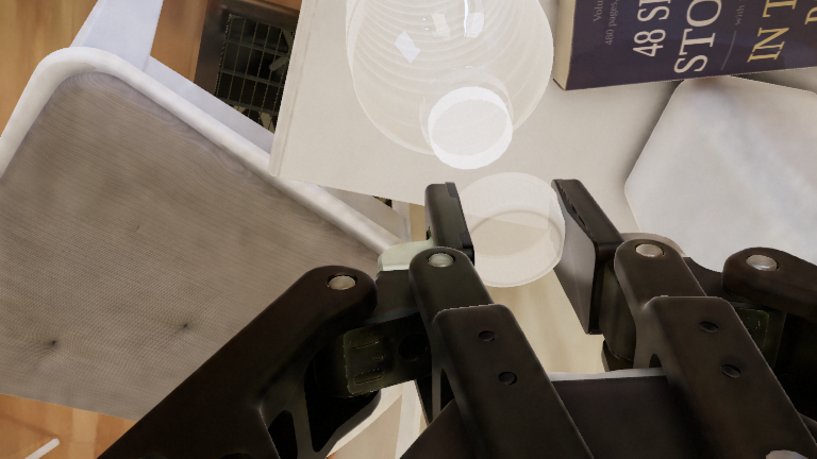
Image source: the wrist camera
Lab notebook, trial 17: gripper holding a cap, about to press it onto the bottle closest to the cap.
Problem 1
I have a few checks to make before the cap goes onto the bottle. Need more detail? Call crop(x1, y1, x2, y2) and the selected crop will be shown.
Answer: crop(340, 50, 610, 320)
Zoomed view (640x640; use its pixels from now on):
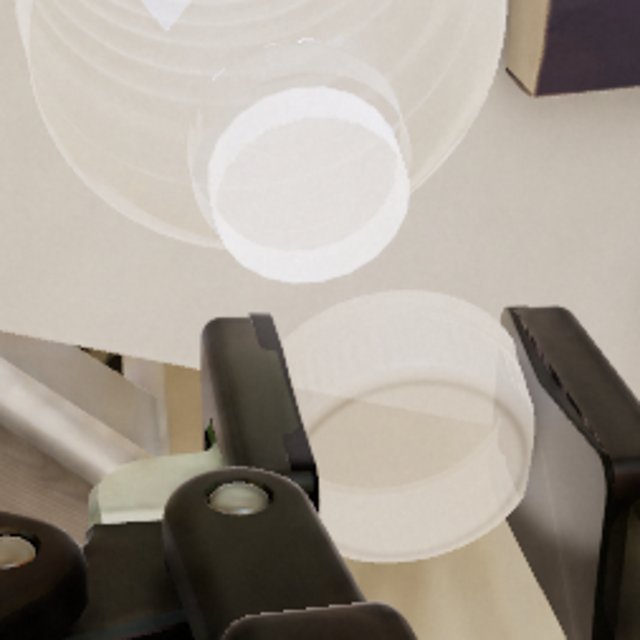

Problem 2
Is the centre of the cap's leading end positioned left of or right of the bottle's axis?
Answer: Right

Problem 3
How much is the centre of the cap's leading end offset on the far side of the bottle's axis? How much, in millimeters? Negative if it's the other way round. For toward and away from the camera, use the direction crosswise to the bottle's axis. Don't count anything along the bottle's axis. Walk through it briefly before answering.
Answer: Leading end at (387, 398), bottle at (311, 203)
Gap along the axis ≈ 24.1 mm
Pushed straight on, it lands at (349, 264)
Its miss has a component of 69.0 px away from the camera
Scale that way ≈ 7.27 px/mm
Offset = 69.0 / 7.27 = 9.5 mm
=> 9.5

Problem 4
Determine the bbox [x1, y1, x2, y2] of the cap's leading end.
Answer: [253, 288, 522, 496]

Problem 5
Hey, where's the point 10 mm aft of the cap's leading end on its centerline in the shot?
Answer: (404, 463)

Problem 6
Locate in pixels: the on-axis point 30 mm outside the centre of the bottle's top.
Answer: (357, 372)

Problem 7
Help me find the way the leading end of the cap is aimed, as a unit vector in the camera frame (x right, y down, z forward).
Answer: [-0.06, -0.65, 0.75]

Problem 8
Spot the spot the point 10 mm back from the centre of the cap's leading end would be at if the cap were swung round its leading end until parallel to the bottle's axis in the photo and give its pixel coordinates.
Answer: (406, 462)
